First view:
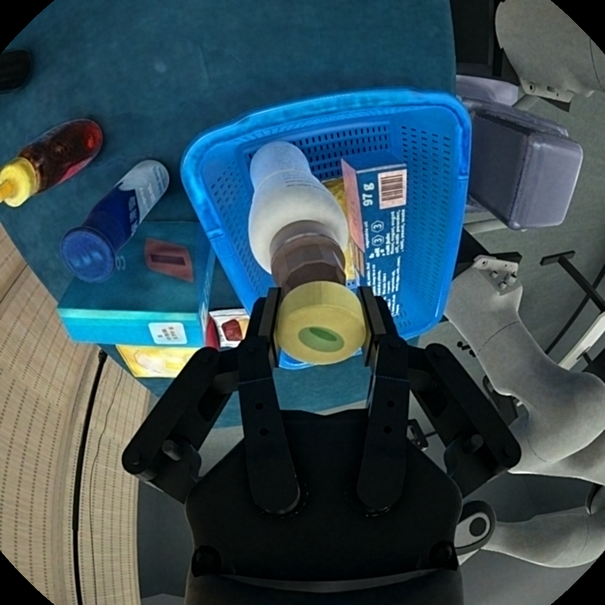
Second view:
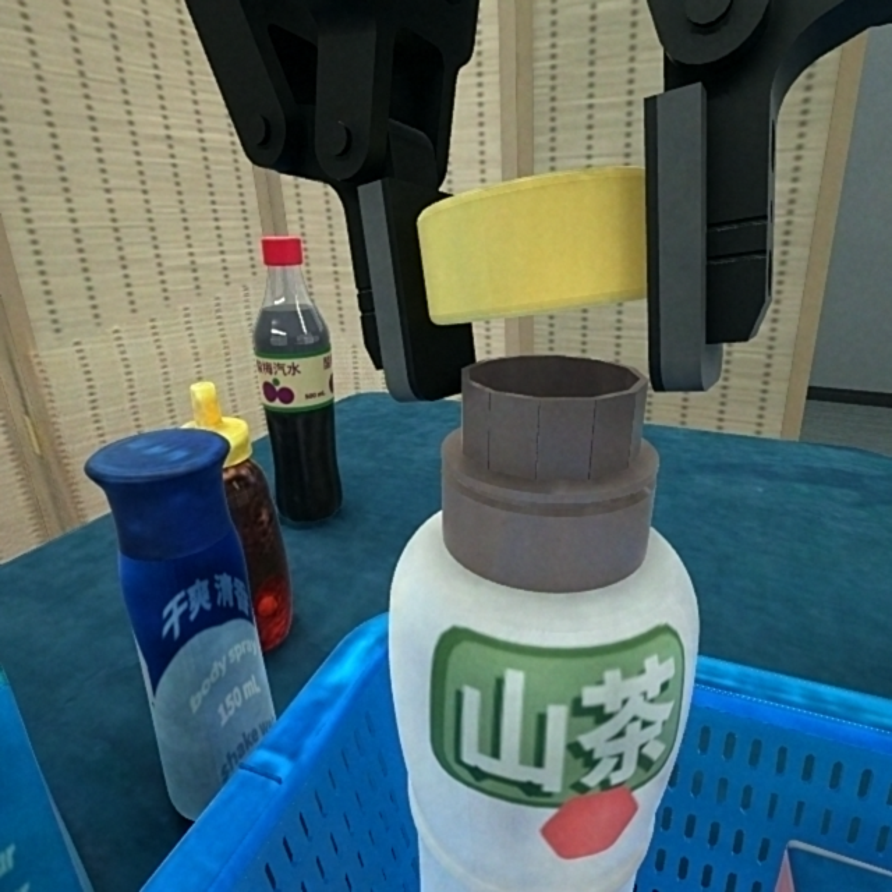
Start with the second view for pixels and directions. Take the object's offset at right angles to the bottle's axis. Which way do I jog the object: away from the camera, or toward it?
away
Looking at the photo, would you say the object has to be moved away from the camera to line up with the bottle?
Yes
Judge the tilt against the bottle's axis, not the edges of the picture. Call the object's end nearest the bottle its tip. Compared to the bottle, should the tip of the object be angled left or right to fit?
Left.
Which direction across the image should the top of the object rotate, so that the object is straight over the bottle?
Right
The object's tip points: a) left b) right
b
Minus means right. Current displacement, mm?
1.4 mm
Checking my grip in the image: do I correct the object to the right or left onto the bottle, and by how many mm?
Right, 1.4 mm
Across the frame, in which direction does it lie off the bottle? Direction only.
left
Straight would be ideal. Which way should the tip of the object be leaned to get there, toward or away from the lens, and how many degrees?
Away from the lens, 6.9°
